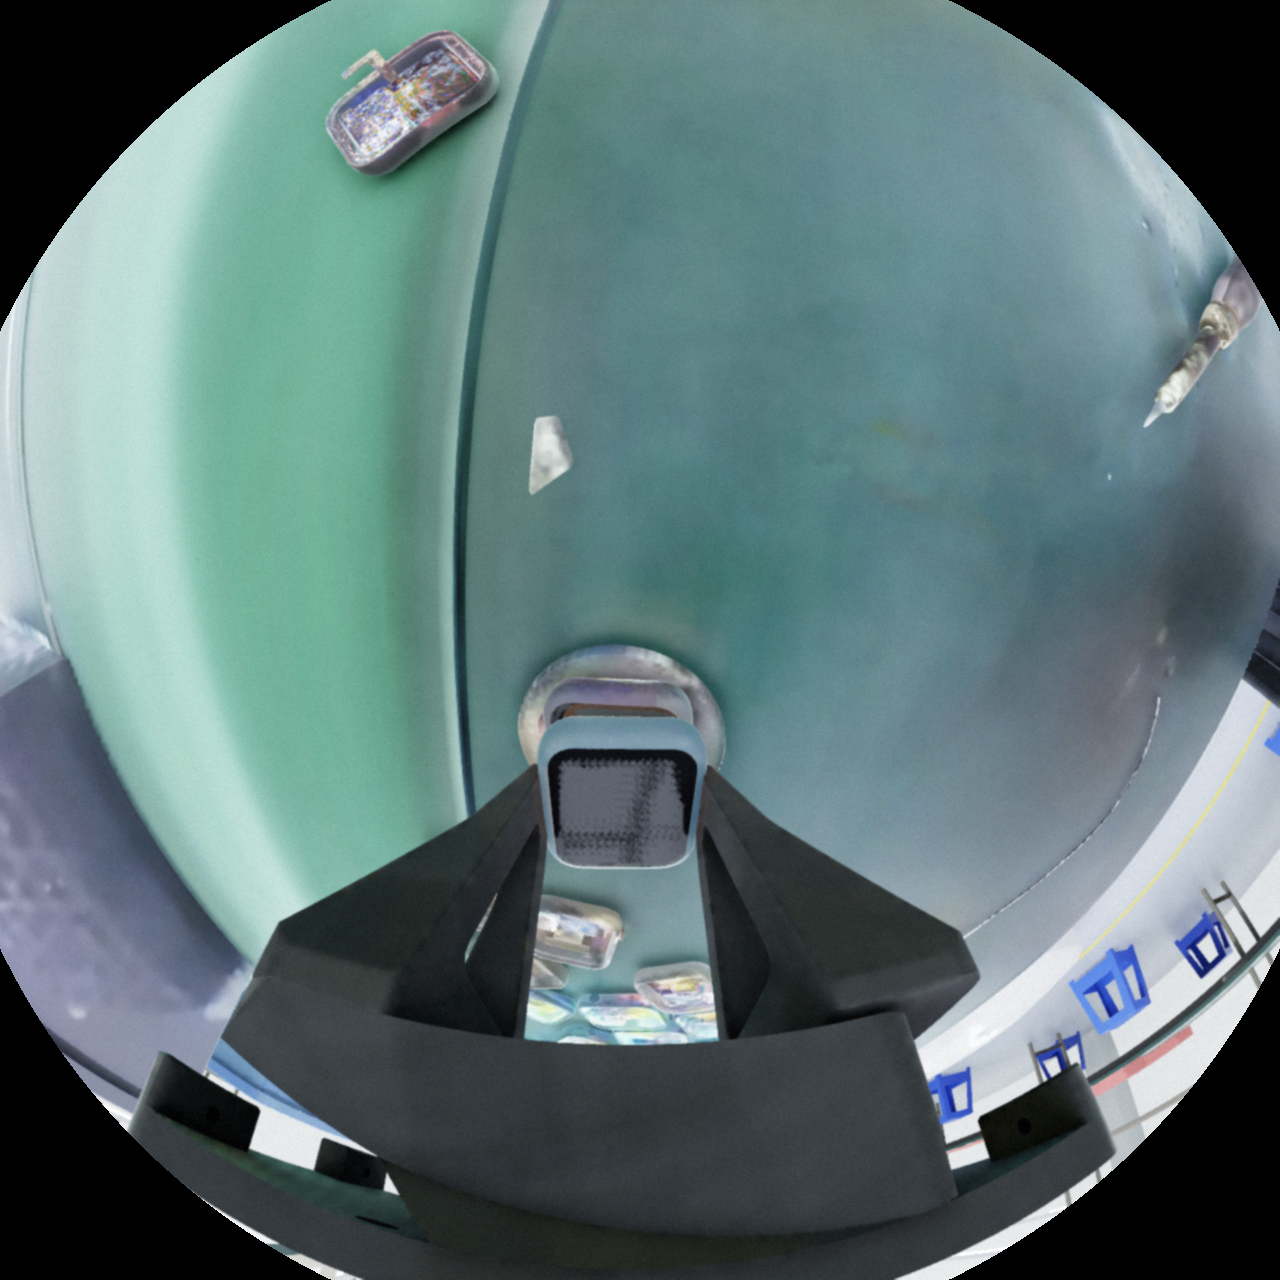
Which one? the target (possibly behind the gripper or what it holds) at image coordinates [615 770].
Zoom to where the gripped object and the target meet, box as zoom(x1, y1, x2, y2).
zoom(470, 670, 790, 990)
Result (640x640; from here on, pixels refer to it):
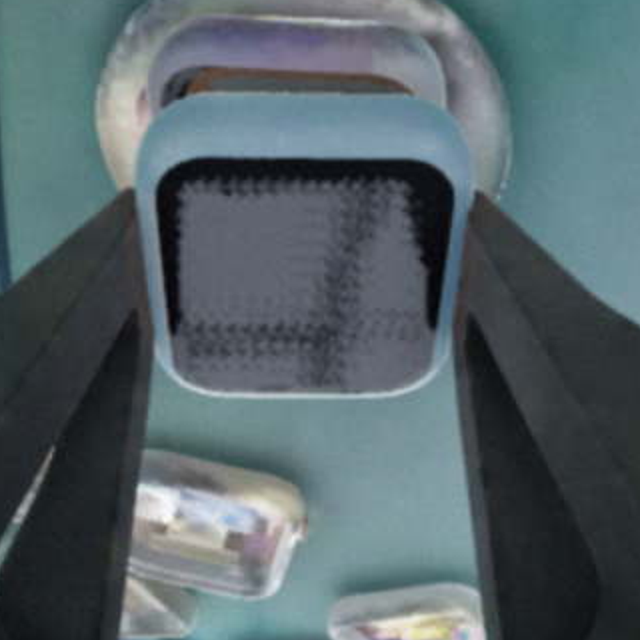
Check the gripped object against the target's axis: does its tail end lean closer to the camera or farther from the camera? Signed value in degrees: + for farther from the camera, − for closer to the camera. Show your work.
If it were straight, the gripped object would be seen about 43° from end-on
It's seen about 42° from end-on
Its tail end leans 43 - 42 = 1° closer to the camera, so its leading end points farther from the camera
=> -1
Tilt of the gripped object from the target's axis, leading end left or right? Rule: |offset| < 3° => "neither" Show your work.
Leading end at (302, 237)
10 mm back along its center line: (303, 296)
If it were straight, that would be at (291, 296)
The difference has a component of 12.1 px right
At about 8.95 px/mm, that's 12.1 / 8.95 = 1.4 mm
Its tail end leans asin(1.4 / 10) = 8° that way, so its leading end points left
=> Left
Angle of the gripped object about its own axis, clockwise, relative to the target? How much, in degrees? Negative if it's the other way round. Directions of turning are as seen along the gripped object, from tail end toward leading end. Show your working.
Across its leading end, its midline runs from (150, 234) to (453, 236)
Matched to the target, that would run from (151, 239) to (454, 231)
So it's rolled about 3° clockwise
=> 3
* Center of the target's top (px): (291, 200)
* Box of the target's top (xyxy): [153, 62, 430, 312]
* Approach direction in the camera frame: [0.10, -0.42, 0.90]
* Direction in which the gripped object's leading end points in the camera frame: [-0.04, -0.42, 0.91]
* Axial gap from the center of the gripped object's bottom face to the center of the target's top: 7.0 mm
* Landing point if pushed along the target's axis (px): (309, 200)
